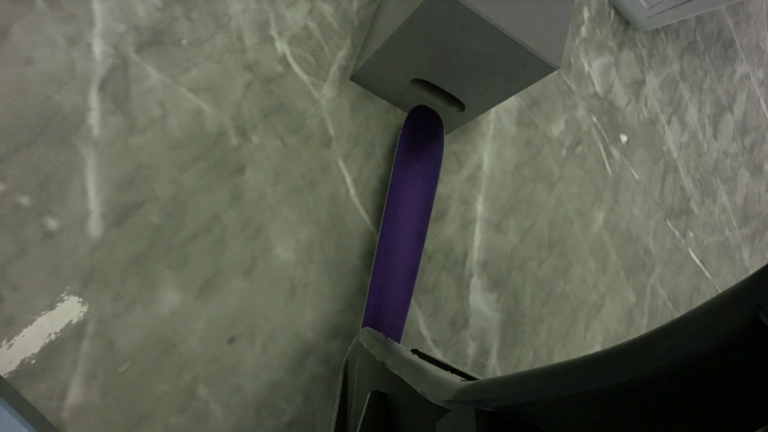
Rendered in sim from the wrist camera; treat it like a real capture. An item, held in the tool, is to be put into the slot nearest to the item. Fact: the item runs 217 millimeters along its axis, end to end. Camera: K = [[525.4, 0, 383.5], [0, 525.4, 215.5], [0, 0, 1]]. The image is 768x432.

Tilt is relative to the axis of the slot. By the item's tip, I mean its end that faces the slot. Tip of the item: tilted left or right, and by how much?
Left by 4°
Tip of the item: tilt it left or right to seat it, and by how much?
Right by 4°
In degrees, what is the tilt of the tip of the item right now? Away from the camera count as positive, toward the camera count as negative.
+6°
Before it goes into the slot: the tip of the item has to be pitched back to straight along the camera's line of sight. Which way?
Toward the lens
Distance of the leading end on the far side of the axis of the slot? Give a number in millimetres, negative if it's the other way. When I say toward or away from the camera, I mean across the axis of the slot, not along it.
2.6
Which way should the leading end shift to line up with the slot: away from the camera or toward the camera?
toward
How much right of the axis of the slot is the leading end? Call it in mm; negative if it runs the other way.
-1.6
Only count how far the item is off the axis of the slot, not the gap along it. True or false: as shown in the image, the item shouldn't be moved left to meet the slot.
True
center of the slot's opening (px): [437, 95]
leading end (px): [428, 108]
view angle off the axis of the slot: 55°
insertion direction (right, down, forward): [0.29, -0.89, 0.35]
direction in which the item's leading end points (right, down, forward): [0.21, -0.87, 0.45]
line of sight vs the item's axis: 51°
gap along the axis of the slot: 4.6 mm
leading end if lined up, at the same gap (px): [434, 106]
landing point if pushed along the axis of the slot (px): [432, 98]
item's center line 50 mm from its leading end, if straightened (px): [388, 237]
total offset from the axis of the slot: 3.0 mm
